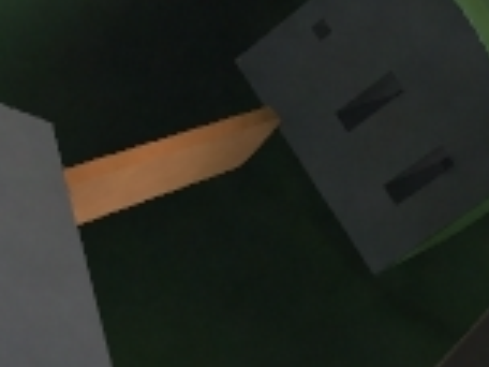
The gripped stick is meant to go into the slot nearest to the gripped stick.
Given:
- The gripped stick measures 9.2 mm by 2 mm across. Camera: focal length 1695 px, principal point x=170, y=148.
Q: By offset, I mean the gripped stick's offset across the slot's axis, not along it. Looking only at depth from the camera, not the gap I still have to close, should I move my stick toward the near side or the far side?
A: Toward the near side.
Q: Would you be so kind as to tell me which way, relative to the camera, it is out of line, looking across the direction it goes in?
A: Away from the camera
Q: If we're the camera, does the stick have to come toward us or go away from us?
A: toward us
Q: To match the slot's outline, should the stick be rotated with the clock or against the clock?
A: with
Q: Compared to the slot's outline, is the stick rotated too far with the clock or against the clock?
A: against
